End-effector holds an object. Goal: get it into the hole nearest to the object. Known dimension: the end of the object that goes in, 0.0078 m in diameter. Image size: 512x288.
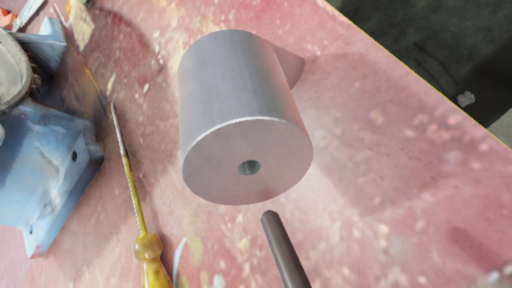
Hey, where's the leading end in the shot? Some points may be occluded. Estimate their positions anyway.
[267, 213]

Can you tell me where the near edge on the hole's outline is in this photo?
[247, 160]

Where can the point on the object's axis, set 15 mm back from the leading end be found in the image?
[283, 252]

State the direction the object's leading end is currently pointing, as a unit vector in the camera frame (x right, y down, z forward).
[-0.30, -0.65, 0.69]

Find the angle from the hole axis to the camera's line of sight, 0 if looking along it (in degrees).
51

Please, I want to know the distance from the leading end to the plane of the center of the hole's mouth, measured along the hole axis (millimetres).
17.8

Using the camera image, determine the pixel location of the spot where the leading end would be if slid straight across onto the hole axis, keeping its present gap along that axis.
[257, 208]

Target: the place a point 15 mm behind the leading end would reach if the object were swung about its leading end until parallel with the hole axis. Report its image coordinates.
[277, 254]

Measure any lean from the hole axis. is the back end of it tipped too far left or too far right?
right

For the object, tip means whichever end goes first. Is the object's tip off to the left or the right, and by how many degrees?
The left, 8°

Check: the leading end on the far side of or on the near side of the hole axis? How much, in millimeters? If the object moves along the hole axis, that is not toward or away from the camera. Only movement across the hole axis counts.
4.3 mm to the far side

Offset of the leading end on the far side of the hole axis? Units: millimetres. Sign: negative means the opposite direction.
4.3
